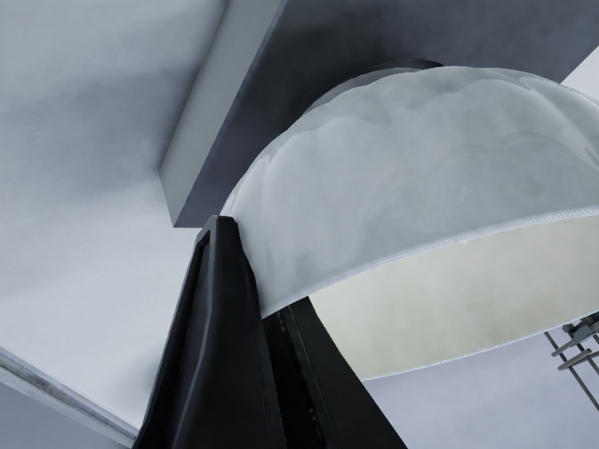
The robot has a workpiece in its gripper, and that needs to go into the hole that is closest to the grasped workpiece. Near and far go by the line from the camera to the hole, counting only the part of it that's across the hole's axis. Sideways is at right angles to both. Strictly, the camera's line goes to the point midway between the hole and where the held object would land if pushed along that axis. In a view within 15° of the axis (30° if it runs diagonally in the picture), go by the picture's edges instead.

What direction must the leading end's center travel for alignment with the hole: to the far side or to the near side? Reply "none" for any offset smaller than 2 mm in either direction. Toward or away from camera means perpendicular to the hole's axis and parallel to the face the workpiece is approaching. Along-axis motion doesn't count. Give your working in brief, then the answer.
Leading end at (372, 133), hole at (371, 145)
Gap along the axis ≈ 7.6 mm
Pushed straight in, it lands at (362, 117)
Its miss has a component of 28.0 px to the near side
Scale that way ≈ 1.74 px/mm
Offset = 28.0 / 1.74 = 16.1 mm
Final answer: Far side

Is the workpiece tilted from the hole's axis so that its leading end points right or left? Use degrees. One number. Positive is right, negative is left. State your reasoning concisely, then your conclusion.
Leading end at (372, 133)
50 mm back along its center line: (421, 274)
If it were straight, that would be at (452, 260)
The difference has a component of 33.9 px left
At about 3.78 px/mm, that's 33.9 / 3.78 = 9.0 mm
Its back end leans asin(9.0 / 50) = 10° that way, so its leading end points right
Final answer: 10

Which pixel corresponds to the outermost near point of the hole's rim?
(334, 86)

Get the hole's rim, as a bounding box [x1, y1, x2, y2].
[278, 58, 461, 208]

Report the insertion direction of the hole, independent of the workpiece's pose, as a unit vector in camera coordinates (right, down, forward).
[-0.35, -0.78, 0.52]

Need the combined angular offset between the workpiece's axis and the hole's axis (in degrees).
10

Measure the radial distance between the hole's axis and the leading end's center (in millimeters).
16.2
